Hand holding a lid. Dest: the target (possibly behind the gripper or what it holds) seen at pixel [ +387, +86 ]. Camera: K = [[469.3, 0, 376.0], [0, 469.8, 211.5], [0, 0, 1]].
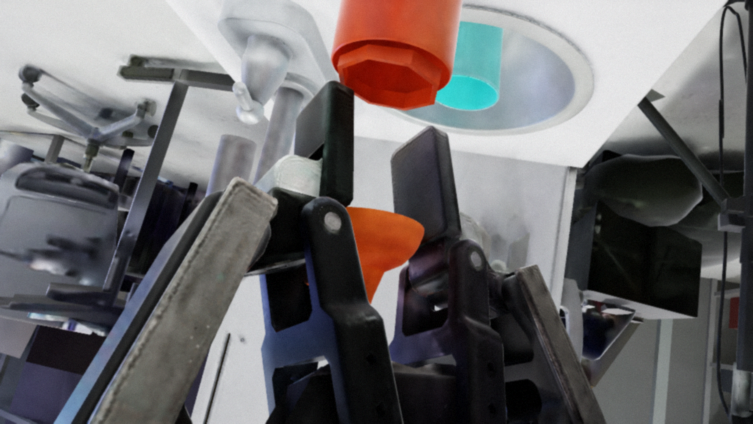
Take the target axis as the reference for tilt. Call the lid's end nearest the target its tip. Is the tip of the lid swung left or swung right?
It's swung left.
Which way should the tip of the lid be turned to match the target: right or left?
Right
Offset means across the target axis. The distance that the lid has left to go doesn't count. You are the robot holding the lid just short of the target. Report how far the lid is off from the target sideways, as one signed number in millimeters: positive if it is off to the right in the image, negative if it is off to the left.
+1.7 mm
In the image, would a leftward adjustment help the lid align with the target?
Yes
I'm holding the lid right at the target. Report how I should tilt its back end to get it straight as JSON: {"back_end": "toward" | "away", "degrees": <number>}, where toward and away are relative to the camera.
{"back_end": "away", "degrees": 6}
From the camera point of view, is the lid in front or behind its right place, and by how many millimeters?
Behind, 12.6 mm
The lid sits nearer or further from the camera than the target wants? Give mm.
Further, 12.6 mm.
